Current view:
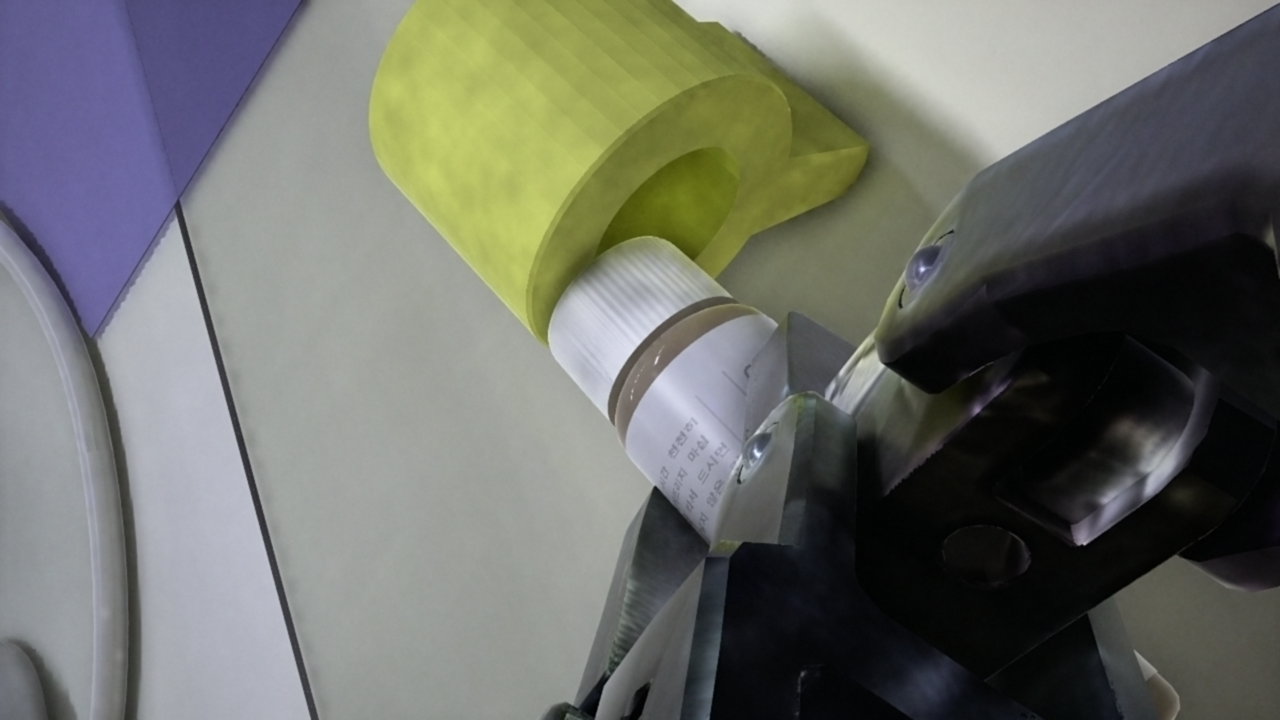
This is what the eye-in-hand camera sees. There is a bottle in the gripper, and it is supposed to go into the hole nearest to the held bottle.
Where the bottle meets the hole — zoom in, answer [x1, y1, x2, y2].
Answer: [340, 80, 820, 560]
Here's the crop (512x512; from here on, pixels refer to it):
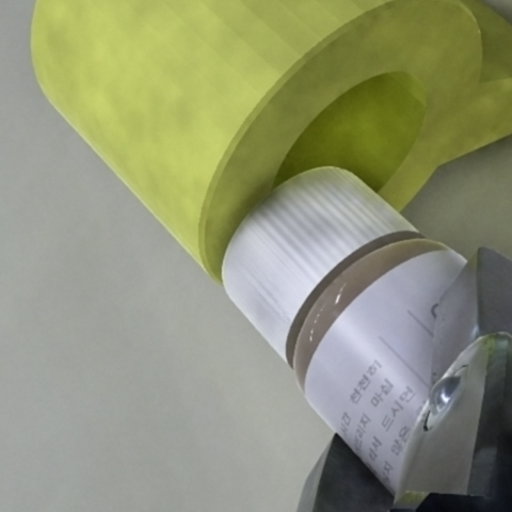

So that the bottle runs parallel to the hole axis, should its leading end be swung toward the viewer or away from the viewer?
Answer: toward

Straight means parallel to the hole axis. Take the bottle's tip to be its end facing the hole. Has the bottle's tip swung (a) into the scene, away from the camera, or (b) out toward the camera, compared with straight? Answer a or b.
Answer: a

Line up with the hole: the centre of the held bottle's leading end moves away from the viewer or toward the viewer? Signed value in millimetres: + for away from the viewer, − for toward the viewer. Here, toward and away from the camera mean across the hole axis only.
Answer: +0.2

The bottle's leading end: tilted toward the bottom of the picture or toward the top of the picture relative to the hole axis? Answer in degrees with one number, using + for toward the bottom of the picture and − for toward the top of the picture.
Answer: 0

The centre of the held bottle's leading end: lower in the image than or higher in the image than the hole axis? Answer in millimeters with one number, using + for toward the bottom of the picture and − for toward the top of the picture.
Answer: +11.6

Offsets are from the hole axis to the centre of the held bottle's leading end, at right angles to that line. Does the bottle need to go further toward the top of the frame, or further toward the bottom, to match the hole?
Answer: Further toward the top

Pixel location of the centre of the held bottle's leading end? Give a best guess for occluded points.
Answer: x=290, y=234

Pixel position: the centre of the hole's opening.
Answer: x=350, y=156

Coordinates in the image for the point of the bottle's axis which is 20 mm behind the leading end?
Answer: x=398, y=342

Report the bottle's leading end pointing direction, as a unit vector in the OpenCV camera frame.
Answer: [-0.61, -0.63, 0.48]

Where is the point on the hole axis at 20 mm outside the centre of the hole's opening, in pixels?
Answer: x=464, y=264

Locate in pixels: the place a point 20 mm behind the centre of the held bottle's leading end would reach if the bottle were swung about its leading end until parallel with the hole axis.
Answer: x=401, y=347

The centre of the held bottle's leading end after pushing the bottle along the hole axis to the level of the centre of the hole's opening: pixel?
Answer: x=282, y=225
